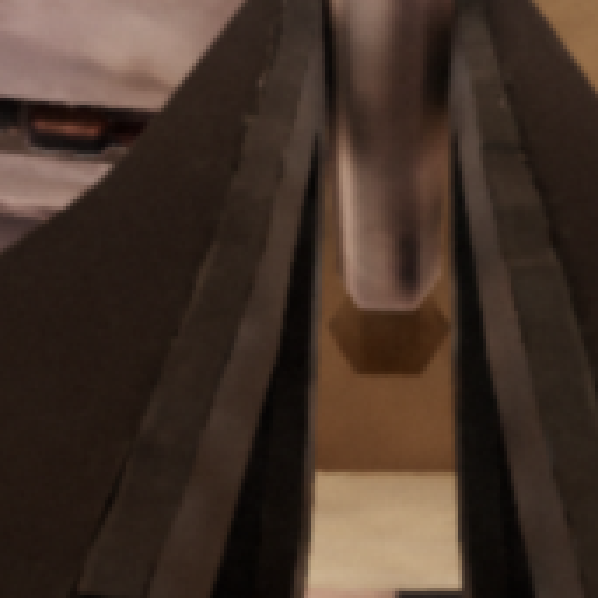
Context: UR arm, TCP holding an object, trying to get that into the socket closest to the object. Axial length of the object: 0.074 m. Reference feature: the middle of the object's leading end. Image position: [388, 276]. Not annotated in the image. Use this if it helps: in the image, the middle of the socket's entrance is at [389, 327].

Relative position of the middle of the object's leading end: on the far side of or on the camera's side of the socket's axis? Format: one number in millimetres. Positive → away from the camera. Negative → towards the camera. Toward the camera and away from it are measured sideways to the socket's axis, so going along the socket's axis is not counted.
-3
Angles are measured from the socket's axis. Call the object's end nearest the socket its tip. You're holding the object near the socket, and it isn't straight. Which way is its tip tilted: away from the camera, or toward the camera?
toward
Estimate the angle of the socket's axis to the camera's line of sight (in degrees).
28°
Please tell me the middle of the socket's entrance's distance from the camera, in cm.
14.5 cm
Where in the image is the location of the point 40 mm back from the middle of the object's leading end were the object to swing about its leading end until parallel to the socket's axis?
[389, 31]
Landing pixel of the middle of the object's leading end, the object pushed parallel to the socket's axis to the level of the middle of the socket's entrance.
[388, 350]
